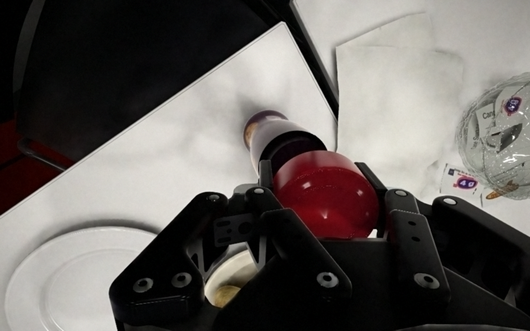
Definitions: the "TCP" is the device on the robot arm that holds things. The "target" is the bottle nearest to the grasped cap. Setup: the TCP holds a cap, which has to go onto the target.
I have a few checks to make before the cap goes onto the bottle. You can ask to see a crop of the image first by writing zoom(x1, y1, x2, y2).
zoom(230, 120, 390, 280)
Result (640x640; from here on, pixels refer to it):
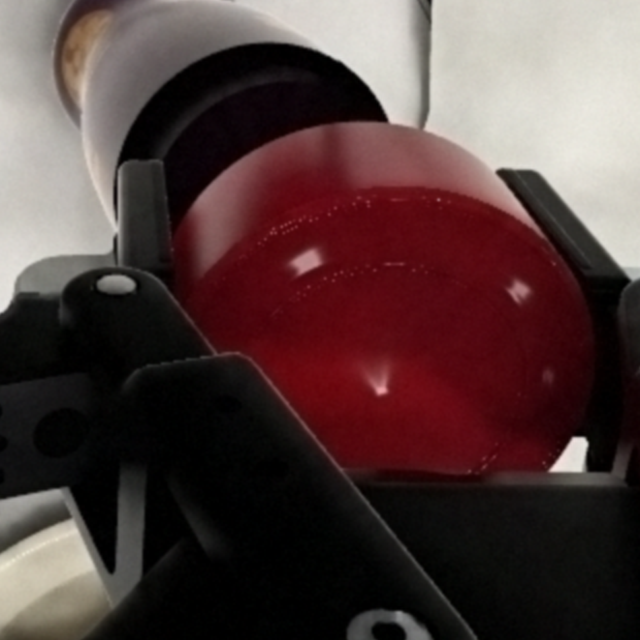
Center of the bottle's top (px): (278, 211)
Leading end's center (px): (347, 297)
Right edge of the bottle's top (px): (405, 202)
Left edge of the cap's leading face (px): (159, 296)
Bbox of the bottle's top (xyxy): [148, 82, 404, 331]
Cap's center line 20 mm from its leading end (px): (377, 381)
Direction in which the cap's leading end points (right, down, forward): [-0.01, -0.40, 0.92]
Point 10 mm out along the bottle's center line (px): (297, 234)
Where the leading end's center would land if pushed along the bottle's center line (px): (276, 212)
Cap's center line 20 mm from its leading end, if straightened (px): (407, 369)

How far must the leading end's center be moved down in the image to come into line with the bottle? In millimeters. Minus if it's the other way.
-0.2

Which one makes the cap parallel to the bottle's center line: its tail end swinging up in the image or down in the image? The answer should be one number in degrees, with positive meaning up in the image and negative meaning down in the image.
4

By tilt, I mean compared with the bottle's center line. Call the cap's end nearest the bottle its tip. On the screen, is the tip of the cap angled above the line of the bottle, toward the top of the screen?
Yes
